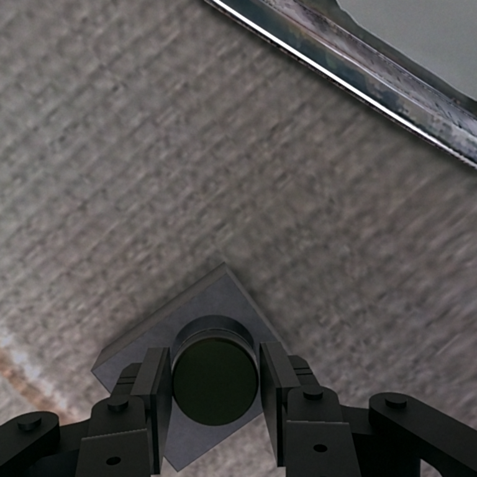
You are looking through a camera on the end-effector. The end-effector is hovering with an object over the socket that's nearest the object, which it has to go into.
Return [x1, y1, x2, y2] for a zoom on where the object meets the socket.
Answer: [130, 270, 300, 440]
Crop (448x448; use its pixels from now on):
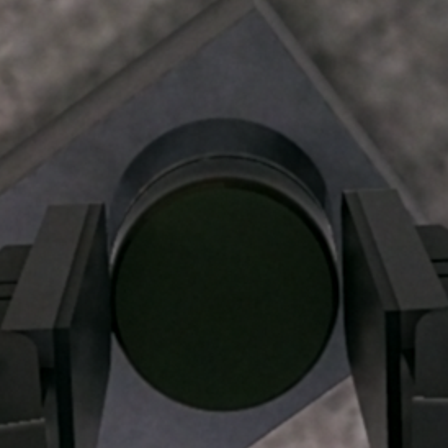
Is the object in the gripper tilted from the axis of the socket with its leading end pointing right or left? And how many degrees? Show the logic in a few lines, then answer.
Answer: Leading end at (224, 262)
10 mm back along its center line: (224, 281)
If it were straight, that would be at (226, 295)
The difference has a component of 1.2 px left
At about 7.45 px/mm, that's 1.2 / 7.45 = 0.2 mm
Its rear end leans asin(0.2 / 10) = 1° that way, so its leading end points right
Answer: Right, 1°
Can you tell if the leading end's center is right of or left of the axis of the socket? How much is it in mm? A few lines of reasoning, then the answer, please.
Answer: Leading end at (224, 262), socket at (221, 226)
Gap along the axis ≈ 20.1 mm
Pushed straight in, it lands at (221, 206)
Its miss has a component of 1.1 px right
Scale that way ≈ 6.3 px/mm
Offset = 1.1 / 6.3 = 0.2 mm
Answer: Right, 0.2 mm
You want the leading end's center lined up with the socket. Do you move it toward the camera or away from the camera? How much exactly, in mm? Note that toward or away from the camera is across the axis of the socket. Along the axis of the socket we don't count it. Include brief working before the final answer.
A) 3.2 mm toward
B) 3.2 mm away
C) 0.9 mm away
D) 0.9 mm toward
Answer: Leading end at (224, 262), socket at (221, 226)
Gap along the axis ≈ 20.1 mm
Pushed straight in, it lands at (221, 206)
Its miss has a component of 19.3 px toward the camera
Scale that way ≈ 5.97 px/mm
Offset = 19.3 / 5.97 = 3.2 mm
Answer: B
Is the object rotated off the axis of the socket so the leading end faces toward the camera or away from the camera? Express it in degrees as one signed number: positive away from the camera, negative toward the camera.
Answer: 11
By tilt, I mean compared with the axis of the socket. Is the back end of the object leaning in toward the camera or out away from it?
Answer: toward
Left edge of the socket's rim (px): (107, 234)
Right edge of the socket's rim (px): (333, 217)
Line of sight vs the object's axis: 14°
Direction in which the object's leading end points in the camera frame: [-0.05, 0.04, 1.00]
